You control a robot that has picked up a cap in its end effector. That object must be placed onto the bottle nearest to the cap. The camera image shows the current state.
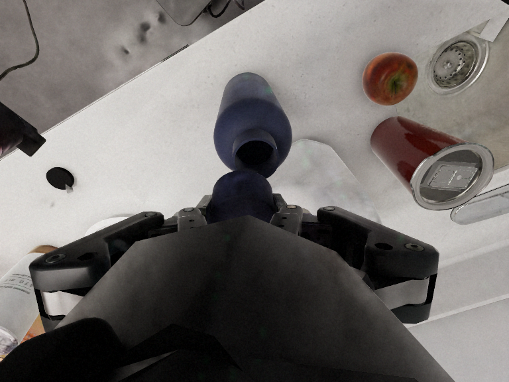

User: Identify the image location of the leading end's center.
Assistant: (242,193)
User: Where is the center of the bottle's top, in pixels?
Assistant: (255,160)
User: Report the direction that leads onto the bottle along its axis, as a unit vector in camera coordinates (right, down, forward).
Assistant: [-0.05, -0.52, 0.85]
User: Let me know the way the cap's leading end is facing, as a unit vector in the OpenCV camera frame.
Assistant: [-0.03, -0.64, 0.77]
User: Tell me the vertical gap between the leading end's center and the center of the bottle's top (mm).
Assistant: 24.7 mm
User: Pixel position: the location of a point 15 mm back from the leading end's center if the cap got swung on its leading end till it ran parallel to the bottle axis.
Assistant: (242,205)
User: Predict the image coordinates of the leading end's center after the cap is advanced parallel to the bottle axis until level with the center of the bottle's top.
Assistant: (242,177)
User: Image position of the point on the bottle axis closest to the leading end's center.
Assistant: (257,175)
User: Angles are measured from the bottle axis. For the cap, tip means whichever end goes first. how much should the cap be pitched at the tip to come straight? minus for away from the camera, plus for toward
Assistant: -8°
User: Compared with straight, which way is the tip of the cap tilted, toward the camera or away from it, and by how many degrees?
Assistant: Toward the camera, 8°
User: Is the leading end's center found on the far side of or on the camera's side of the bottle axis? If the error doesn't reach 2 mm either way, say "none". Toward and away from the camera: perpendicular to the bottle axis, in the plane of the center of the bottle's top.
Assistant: Far side
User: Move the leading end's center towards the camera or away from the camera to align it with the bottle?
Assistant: Towards
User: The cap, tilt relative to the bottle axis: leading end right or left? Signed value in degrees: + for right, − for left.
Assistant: 1
